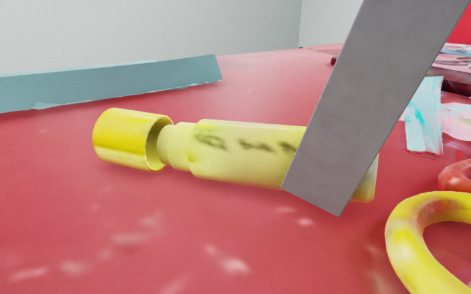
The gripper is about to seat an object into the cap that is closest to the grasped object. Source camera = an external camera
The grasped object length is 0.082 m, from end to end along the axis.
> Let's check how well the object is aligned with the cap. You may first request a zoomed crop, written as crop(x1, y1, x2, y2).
crop(110, 40, 310, 240)
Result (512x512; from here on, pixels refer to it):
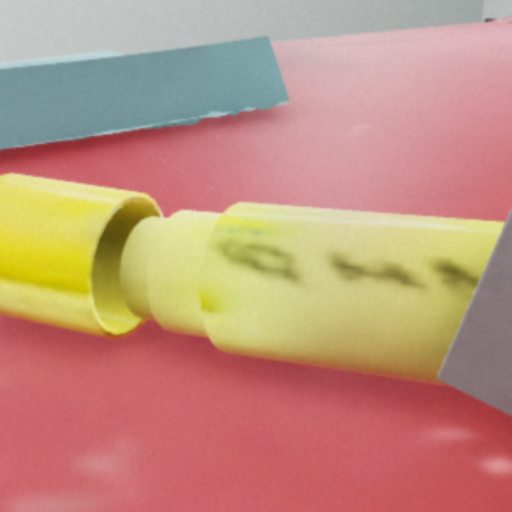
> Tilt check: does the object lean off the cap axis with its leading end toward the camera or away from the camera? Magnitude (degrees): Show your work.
If it were straight, the object would be seen about 60° from end-on
It's seen about 57° from end-on
Its tail end leans 60 - 57 = 3° toward the camera, so its leading end points away from the camera
Answer: 3° away
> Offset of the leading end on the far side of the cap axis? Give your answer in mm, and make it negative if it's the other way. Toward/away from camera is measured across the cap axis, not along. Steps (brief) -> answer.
Leading end at (150, 267), cap at (130, 265)
Gap along the axis ≈ 1.2 mm
Pushed straight in, it lands at (144, 266)
Its miss has a component of 13.9 px away from the camera
Scale that way ≈ 3.17 px/mm
Offset = 13.9 / 3.17 = 4.4 mm
Answer: 4.4
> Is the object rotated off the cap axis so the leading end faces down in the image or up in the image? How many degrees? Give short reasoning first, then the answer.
Leading end at (150, 267)
50 mm back along its center line: (443, 300)
If it were straight, that would be at (444, 321)
The difference has a component of 20.1 px up in the image
At about 6.8 px/mm, that's 20.1 / 6.8 = 3.0 mm
Its tail end leans asin(3.0 / 50) = 3° that way, so its leading end points down in the image
Answer: 3° down
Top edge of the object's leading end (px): (157, 217)
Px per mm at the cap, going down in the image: 6.2
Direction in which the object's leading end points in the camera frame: [-0.92, -0.10, 0.37]
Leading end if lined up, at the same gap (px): (136, 267)
